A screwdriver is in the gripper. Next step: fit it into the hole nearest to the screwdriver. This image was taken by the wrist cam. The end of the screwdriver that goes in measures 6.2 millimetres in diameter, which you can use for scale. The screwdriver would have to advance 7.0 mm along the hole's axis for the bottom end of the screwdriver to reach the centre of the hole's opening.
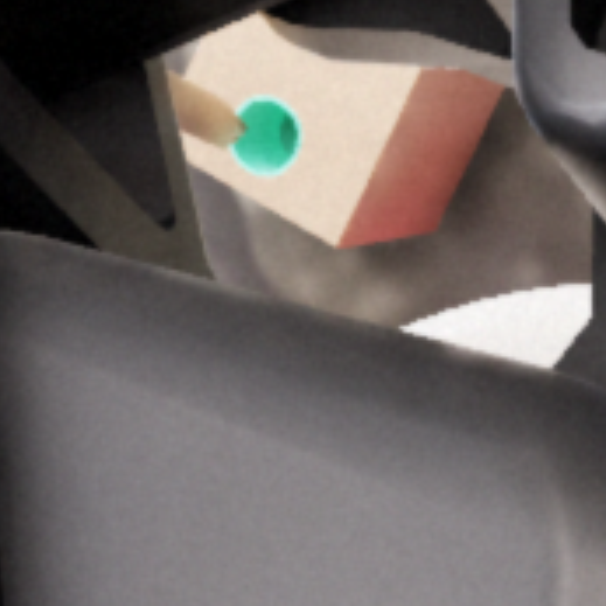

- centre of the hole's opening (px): [264, 136]
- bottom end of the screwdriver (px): [239, 133]
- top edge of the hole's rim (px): [262, 100]
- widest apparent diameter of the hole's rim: 72 px
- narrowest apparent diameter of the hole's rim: 65 px
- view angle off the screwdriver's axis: 18°
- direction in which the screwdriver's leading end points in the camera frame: [0.32, 0.21, 0.92]
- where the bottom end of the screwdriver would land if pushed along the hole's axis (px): [259, 132]
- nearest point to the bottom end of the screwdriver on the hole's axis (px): [244, 137]
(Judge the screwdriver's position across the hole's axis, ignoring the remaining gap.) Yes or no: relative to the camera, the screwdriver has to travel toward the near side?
Yes
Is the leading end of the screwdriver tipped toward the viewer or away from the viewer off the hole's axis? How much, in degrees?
8° away
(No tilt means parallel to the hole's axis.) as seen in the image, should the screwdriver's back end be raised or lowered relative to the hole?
it should be lowered.
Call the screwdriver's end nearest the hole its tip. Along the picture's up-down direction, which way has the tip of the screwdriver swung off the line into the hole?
Downward
